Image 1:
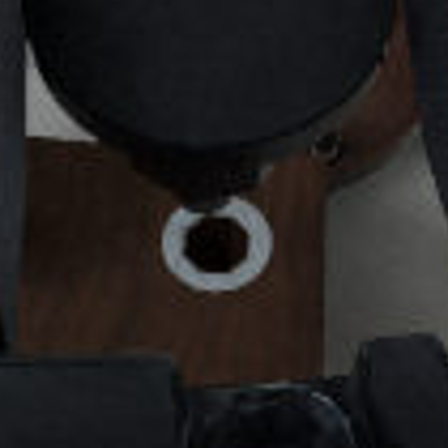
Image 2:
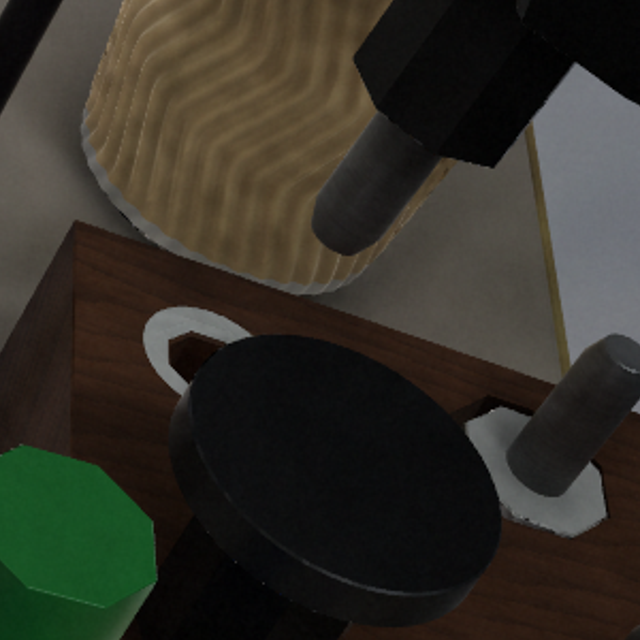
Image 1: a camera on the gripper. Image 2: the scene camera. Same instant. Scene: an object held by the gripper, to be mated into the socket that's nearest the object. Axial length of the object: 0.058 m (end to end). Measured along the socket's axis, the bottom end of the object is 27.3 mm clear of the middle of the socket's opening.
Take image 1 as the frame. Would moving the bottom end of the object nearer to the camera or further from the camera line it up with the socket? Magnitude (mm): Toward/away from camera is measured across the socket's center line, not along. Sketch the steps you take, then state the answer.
Image 1: bottom at (203, 194), socket at (216, 241)
Image 2: bottom at (334, 236), socket at (212, 360)
Let g be the gap along the axis, d the offset away from image 1's camera, and s the offset to the right in image 1
s ≈ -2.5 mm
In image 1 it looks 7.5 mm out along the axis: 0.42 g + 0.91 d + 0.02 s = 7.5
In image 2 it looks 21.7 mm out along the axis: 0.8 g - 0.25 d + 0.54 s = 21.7
Solving: g = 27.4 mm, d = -4.4 mm
Answer: Further, 4.4 mm
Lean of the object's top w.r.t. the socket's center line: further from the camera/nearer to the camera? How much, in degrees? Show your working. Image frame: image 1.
If it were straight, the object would be seen about 28° from end-on
It's seen about 23° from end-on
Its top leans 28 - 23 = 5° nearer to the camera, so its bottom points further from the camera
Answer: Nearer, 5°
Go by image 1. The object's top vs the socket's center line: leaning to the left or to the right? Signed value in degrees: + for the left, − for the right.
-1
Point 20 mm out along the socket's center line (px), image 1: (218, 192)
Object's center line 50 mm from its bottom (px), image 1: (208, 18)
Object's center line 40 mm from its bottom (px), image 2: (502, 7)
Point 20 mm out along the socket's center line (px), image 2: (277, 254)
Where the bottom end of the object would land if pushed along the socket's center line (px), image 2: (243, 382)
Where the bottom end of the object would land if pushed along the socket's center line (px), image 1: (202, 262)
